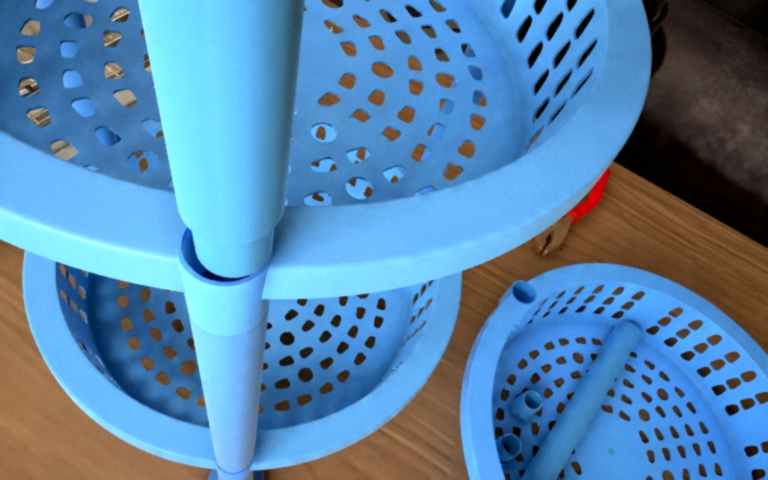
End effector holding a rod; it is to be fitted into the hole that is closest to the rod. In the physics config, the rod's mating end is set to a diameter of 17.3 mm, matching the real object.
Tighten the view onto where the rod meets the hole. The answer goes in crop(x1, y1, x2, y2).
crop(120, 120, 390, 390)
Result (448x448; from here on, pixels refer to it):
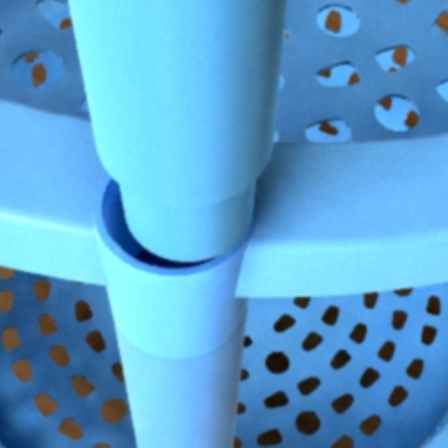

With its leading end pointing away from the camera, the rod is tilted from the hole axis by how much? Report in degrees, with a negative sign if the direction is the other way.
0.7

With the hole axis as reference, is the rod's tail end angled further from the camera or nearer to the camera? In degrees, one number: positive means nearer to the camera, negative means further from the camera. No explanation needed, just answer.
0.7

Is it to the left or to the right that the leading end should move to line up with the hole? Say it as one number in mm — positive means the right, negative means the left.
-1.7

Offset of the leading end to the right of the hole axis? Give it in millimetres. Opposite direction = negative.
1.7

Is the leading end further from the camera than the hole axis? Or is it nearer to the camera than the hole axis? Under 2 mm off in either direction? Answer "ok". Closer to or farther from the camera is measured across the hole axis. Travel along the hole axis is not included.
ok

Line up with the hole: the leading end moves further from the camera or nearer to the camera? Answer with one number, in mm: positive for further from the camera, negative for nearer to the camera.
1.4

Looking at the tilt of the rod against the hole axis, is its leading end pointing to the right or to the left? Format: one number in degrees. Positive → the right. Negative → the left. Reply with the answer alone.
0.8

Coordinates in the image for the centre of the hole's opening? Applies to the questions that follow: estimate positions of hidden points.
(176, 205)

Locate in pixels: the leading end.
(189, 208)

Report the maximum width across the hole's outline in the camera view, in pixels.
143

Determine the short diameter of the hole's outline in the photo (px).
118

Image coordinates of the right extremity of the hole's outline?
(247, 203)

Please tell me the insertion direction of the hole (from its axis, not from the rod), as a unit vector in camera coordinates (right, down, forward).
[-0.21, 0.52, 0.83]

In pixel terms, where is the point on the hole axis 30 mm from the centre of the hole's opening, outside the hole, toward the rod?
(171, 69)

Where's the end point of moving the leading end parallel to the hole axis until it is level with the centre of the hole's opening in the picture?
(189, 214)
